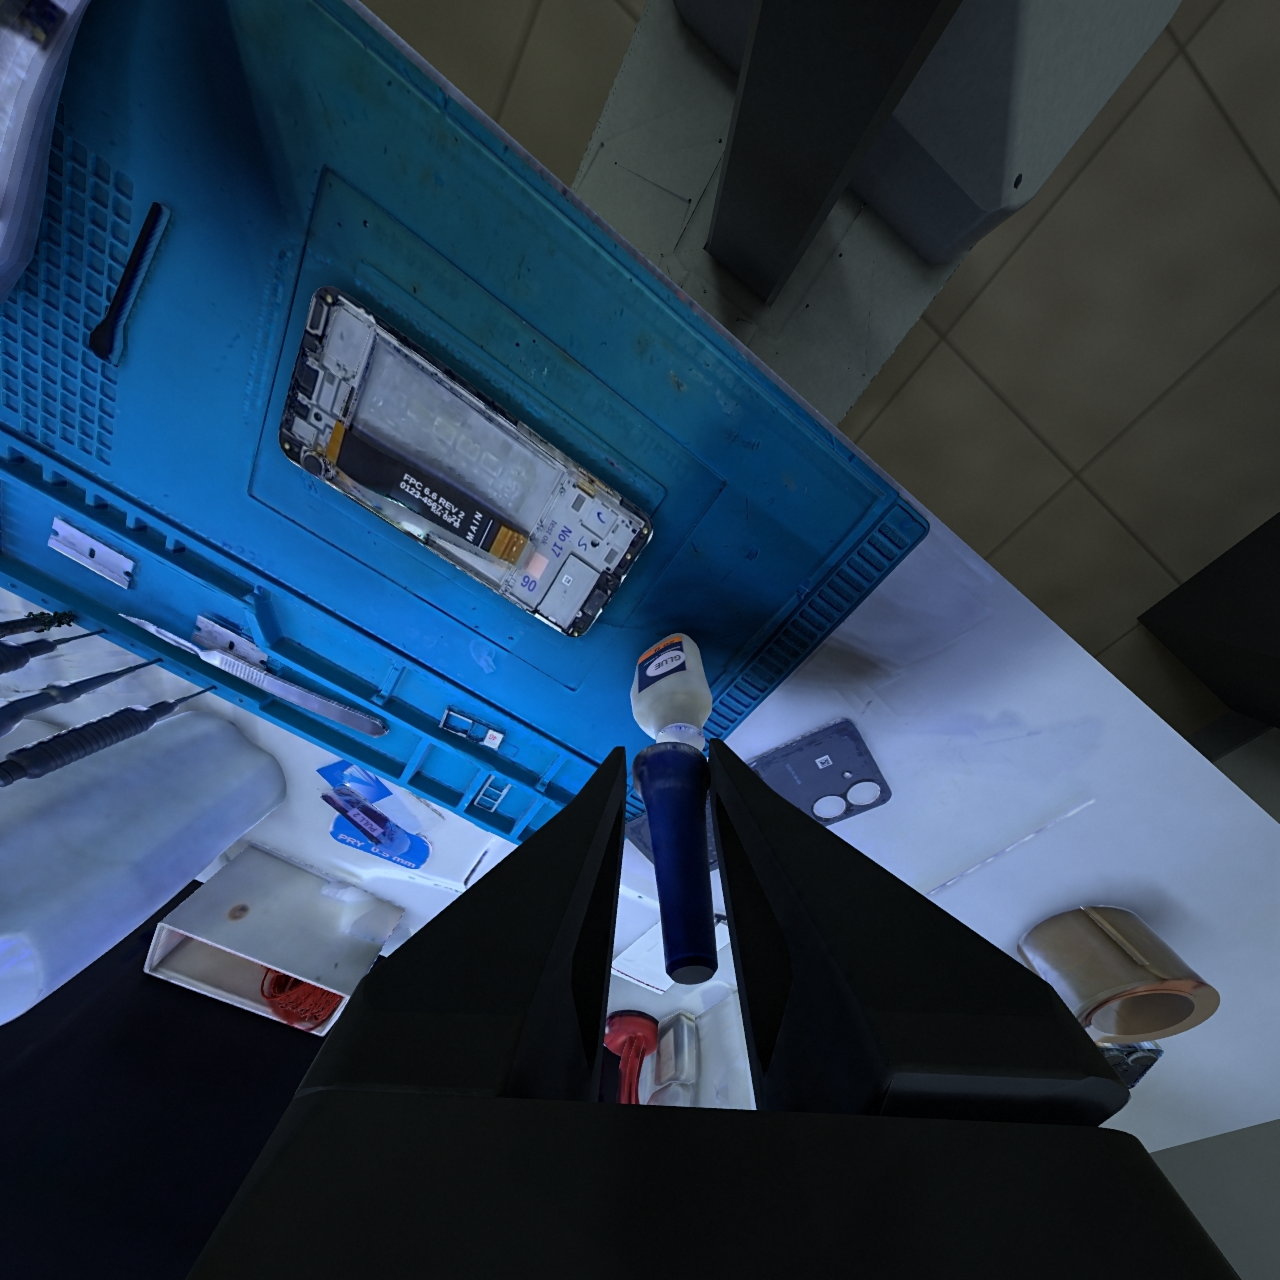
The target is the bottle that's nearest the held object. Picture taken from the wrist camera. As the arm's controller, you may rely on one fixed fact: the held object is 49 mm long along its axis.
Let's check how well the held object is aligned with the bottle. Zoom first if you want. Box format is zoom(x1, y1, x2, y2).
zoom(420, 560, 850, 990)
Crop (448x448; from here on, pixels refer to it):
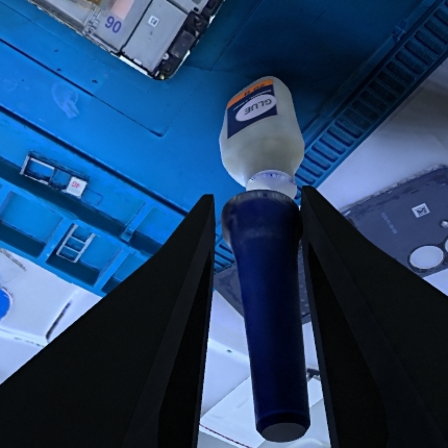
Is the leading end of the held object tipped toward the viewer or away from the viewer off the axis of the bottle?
toward
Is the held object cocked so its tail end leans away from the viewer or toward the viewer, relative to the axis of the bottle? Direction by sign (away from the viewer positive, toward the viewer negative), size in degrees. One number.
6.5
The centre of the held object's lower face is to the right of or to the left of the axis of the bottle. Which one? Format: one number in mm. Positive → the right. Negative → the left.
-3.9
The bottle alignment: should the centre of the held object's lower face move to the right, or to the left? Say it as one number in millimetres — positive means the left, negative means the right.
-3.9
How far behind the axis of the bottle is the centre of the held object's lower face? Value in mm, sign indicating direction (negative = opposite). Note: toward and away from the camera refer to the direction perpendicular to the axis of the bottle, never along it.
-10.0
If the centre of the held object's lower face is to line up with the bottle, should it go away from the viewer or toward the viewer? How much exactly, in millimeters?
10.0 mm away
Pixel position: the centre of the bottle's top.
(271, 190)
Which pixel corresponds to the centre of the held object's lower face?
(260, 215)
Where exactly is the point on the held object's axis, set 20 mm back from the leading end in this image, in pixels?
(268, 280)
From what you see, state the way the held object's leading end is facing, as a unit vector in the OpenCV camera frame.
[-0.02, -0.48, 0.88]
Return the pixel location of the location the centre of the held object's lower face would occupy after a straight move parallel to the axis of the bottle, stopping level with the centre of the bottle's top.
(258, 166)
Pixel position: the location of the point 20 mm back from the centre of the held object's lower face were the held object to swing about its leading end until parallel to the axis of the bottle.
(262, 274)
